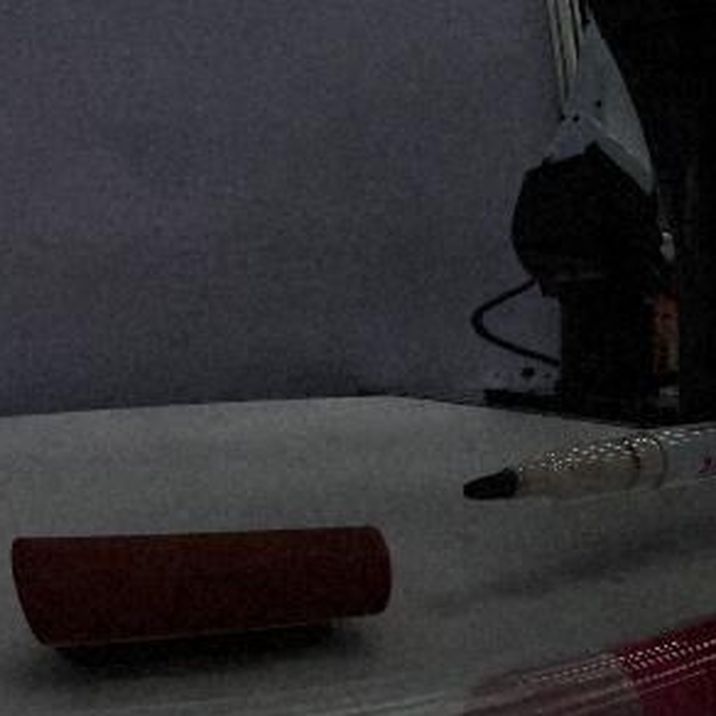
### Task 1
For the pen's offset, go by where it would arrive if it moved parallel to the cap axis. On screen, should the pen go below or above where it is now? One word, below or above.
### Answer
below

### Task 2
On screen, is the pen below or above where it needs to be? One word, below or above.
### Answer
above

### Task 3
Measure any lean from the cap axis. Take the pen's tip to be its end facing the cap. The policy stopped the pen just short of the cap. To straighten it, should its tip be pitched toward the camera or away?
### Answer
Its tip should be pitched away from the camera.

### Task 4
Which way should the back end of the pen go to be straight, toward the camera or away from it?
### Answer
Toward the camera, by 6°.

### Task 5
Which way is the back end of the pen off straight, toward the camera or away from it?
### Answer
Away from the camera, by 6°.

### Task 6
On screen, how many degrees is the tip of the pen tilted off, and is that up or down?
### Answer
5°, down

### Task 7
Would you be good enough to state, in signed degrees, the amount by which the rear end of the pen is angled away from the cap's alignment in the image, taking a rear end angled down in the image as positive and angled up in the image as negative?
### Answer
-5°

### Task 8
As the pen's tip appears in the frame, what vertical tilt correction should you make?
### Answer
Tip tilted up
